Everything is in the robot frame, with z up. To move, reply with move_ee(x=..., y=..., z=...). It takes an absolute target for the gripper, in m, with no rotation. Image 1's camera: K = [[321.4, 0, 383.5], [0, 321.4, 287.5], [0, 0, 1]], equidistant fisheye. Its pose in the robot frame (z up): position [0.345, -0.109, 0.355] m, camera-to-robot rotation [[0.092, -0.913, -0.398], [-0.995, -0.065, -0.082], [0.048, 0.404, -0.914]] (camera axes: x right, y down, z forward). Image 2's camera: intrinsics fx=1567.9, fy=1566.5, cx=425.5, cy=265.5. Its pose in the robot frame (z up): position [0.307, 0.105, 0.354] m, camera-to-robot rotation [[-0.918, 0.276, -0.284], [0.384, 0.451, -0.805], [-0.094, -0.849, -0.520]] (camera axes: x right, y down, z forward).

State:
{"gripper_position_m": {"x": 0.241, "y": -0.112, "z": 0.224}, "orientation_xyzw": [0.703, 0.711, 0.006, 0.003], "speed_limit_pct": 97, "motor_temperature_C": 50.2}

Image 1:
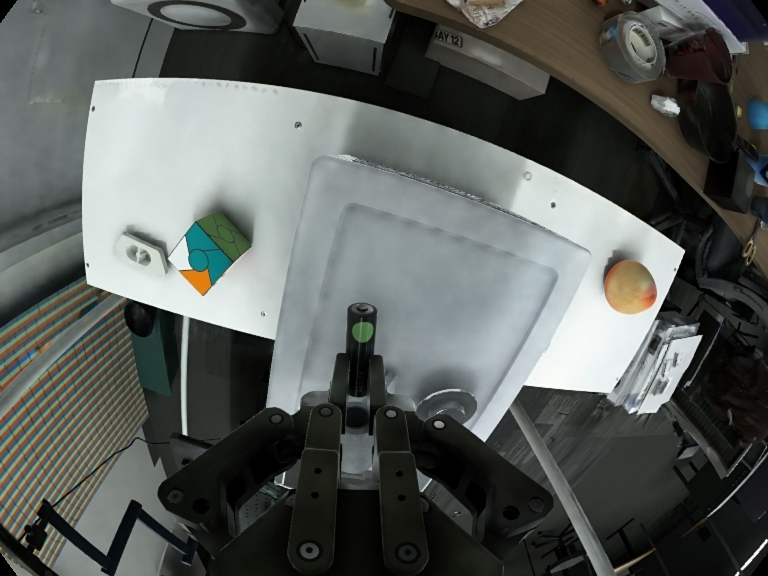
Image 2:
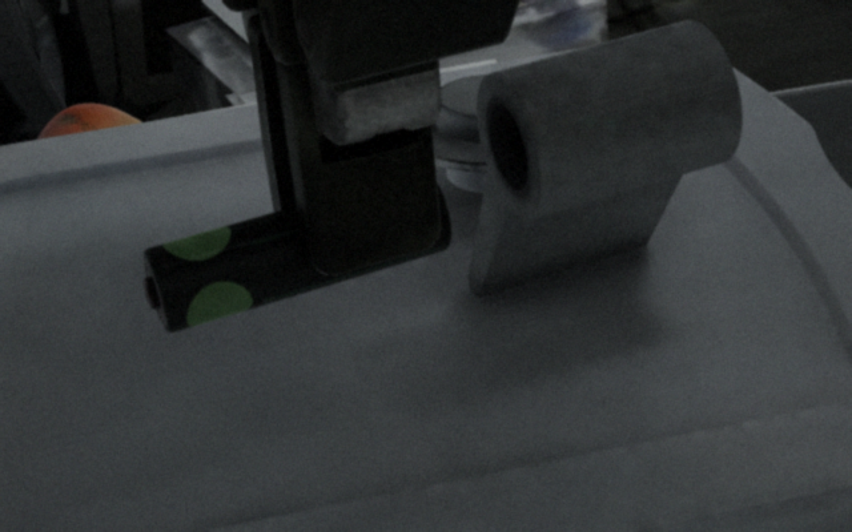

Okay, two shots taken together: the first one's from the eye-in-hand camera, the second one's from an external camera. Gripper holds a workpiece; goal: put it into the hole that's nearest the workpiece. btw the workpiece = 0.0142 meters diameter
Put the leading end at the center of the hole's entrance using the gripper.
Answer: move_ee(x=0.227, y=-0.112, z=0.232)
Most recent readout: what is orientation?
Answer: [0.703, 0.711, 0.006, 0.003]
